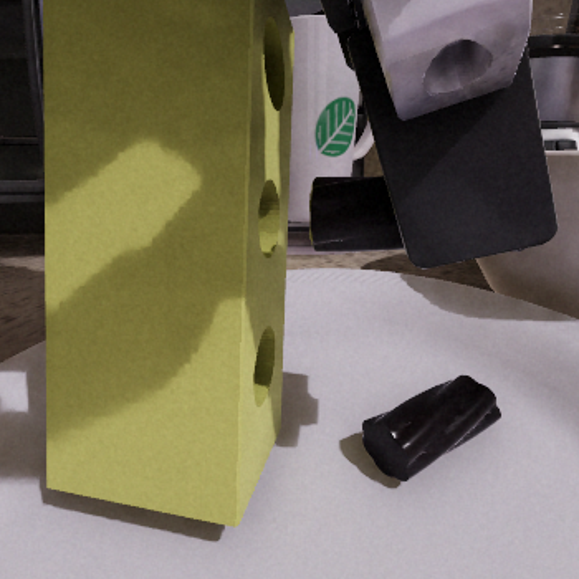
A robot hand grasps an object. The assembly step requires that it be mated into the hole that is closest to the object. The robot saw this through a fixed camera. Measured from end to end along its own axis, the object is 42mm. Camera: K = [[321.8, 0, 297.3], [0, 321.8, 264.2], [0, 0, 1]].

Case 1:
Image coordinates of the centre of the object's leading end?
[310, 215]
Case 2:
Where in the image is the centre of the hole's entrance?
[270, 220]
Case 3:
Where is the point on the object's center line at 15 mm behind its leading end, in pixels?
[379, 213]
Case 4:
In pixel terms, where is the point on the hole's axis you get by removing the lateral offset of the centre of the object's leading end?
[311, 221]
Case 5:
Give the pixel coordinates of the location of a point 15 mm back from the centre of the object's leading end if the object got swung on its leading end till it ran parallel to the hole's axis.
[379, 216]
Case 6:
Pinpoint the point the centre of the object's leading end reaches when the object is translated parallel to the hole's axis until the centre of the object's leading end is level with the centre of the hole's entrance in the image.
[268, 214]
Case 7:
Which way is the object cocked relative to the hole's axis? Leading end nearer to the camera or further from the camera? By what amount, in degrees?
further, 2.9 deg
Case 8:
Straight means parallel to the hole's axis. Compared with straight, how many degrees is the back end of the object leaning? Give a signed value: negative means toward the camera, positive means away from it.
-2.9°
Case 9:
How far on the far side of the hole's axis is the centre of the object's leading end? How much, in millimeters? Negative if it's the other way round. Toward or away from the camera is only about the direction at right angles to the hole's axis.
-1
